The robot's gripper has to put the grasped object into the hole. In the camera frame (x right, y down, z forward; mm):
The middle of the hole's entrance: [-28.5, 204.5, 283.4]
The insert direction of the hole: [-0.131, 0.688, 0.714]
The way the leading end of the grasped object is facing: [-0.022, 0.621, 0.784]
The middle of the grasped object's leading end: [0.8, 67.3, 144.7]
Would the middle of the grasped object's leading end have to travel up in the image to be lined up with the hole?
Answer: no
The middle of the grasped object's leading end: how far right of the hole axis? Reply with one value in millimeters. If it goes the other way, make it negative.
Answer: 3.6
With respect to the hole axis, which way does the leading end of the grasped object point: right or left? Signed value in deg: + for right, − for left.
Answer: 6.2
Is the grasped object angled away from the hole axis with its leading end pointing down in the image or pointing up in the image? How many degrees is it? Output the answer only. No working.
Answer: up, 5.6°
